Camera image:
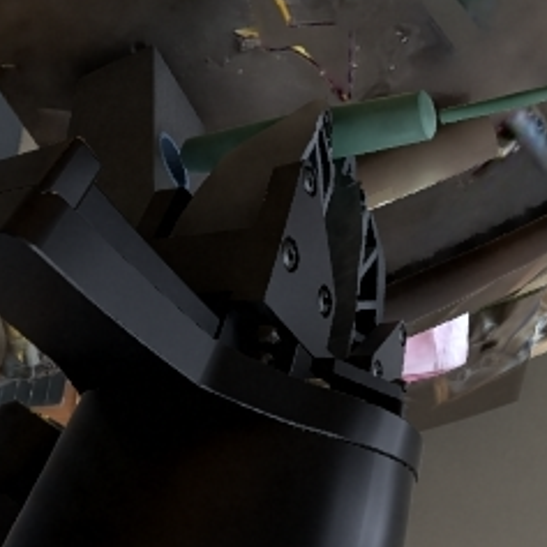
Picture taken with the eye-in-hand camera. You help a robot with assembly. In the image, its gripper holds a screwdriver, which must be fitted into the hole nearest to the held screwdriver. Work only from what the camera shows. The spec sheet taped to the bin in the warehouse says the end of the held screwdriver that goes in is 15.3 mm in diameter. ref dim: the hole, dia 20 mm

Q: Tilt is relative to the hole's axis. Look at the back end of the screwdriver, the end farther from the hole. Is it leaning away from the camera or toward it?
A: Toward it
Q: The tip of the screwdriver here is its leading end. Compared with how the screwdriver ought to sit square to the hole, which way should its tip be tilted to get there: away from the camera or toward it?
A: Toward it
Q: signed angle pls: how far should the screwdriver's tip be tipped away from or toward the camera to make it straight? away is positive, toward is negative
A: -28°
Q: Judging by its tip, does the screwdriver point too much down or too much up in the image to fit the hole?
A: up
